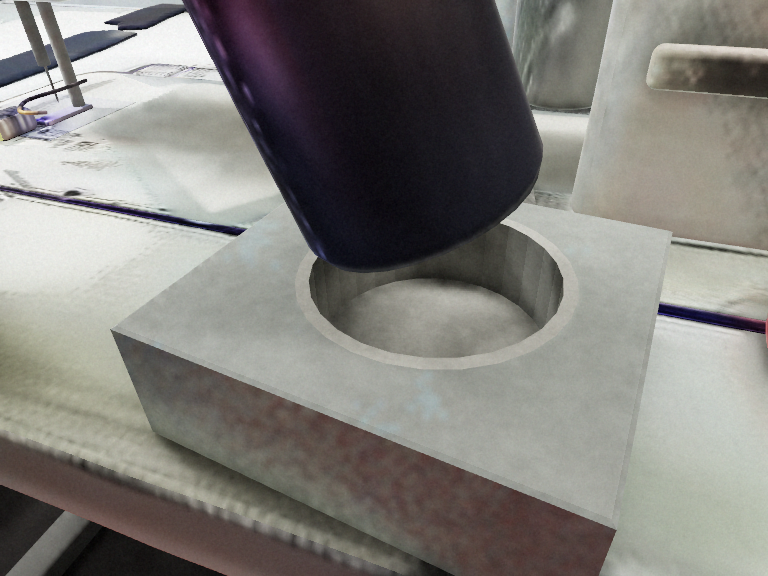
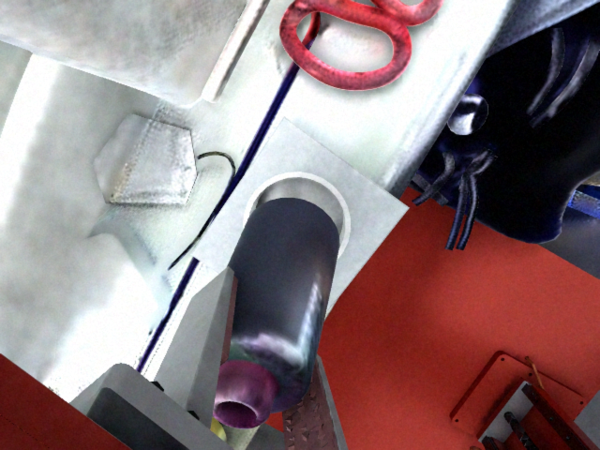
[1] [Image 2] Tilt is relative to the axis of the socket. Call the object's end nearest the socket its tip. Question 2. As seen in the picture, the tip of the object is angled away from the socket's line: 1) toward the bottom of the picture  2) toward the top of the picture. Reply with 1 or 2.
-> 2
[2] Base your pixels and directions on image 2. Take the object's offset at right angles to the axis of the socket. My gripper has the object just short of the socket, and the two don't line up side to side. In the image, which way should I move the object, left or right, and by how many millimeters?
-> Right, 1.1 mm
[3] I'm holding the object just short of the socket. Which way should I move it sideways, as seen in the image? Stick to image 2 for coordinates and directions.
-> Right.
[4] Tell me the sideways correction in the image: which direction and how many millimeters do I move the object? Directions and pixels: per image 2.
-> Right, 1.1 mm
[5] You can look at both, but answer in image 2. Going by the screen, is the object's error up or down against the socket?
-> The error is down on the screen.
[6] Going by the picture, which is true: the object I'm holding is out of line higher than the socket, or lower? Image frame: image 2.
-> lower
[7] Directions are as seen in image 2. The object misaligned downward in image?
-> Yes
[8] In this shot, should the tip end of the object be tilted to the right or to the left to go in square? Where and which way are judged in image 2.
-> It should be tilted to the left.
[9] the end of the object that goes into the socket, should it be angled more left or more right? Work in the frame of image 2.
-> left
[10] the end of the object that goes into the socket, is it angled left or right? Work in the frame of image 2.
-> right
